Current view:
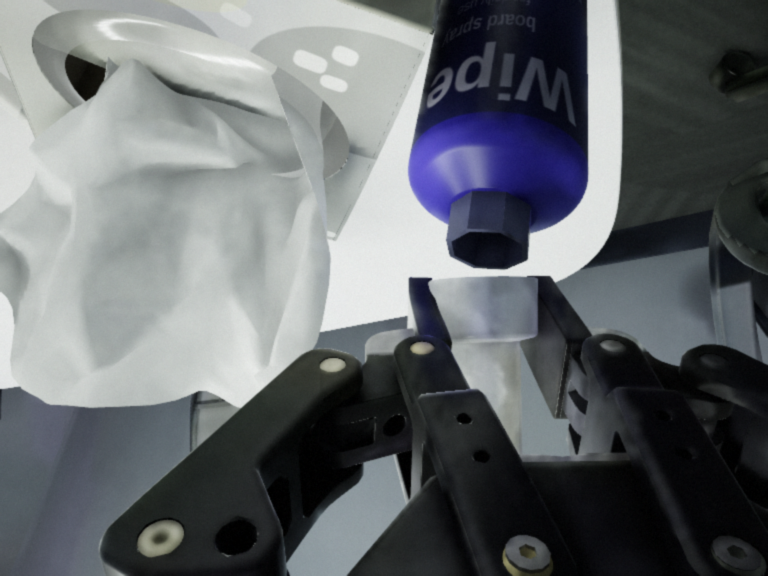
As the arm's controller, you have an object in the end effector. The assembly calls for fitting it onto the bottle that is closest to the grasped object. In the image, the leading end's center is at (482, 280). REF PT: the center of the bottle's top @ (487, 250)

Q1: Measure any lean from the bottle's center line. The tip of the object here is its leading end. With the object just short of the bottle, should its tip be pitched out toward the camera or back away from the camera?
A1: Back away from the camera
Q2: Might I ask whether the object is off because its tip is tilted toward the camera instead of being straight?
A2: Yes
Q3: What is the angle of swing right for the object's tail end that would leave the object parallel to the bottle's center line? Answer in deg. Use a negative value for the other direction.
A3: -8
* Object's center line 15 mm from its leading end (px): (483, 336)
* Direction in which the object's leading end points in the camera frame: [-0.02, -1.00, 0.05]
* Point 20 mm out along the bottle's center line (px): (479, 317)
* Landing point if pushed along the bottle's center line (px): (486, 249)
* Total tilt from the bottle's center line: 24 degrees
